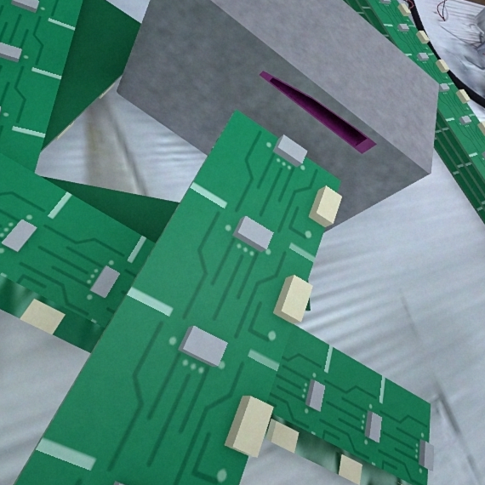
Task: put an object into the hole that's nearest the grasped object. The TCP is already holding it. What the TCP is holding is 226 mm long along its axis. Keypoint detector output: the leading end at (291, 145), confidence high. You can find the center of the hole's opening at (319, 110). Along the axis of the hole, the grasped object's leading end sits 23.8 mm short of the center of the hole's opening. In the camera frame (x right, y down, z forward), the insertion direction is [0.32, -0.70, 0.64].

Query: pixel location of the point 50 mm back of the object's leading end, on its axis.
(195, 362)

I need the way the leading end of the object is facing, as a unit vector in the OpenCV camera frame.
[0.35, -0.77, 0.53]

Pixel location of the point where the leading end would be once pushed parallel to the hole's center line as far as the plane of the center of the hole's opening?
(316, 88)

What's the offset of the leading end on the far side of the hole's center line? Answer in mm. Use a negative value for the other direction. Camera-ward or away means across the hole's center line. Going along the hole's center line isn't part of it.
-6

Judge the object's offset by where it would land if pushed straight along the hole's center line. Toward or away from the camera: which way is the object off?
Toward the camera

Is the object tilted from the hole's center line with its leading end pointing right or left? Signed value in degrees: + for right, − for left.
0

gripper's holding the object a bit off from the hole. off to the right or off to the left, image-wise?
to the left

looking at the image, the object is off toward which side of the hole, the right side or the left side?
the left side

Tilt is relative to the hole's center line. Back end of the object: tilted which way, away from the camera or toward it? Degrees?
Away from the camera, 7°
